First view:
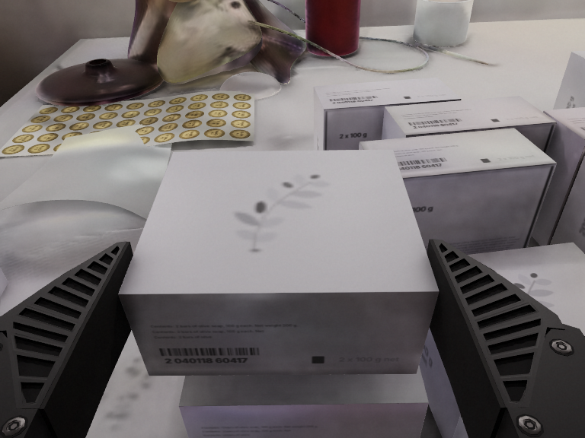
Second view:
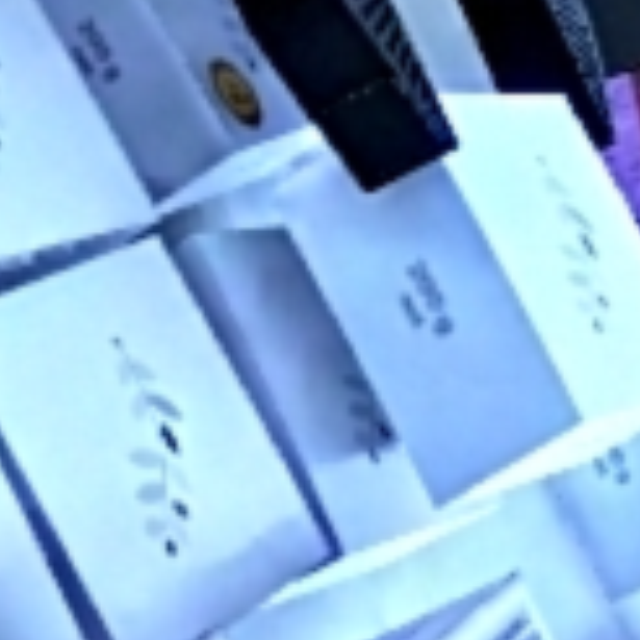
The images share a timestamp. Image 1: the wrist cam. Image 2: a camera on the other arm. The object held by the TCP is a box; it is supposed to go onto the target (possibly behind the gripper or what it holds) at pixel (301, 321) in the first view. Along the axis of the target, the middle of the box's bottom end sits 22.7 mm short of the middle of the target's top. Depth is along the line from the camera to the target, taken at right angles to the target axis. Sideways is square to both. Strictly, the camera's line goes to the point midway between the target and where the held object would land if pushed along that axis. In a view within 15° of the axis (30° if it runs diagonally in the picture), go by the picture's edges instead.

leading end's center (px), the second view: (439, 332)
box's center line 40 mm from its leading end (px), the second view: (556, 256)
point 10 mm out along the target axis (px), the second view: (391, 357)
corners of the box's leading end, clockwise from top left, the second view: (267, 193), (439, 181), (589, 460), (435, 511)
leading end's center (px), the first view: (283, 289)
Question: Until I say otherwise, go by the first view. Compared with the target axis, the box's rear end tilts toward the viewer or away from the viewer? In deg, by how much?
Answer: toward, 3 degrees
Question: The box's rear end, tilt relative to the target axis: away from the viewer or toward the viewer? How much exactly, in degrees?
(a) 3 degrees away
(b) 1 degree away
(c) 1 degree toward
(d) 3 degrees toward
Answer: d
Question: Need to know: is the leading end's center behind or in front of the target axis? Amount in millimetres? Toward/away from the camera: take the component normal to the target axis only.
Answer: in front, 0.2 mm
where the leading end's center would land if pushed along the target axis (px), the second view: (373, 370)
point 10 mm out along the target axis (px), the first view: (301, 307)
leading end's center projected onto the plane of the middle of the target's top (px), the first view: (285, 322)
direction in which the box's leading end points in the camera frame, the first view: [0.01, 0.77, 0.63]
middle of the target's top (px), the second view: (362, 374)
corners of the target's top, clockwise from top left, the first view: (208, 263), (392, 259), (430, 403), (177, 407)
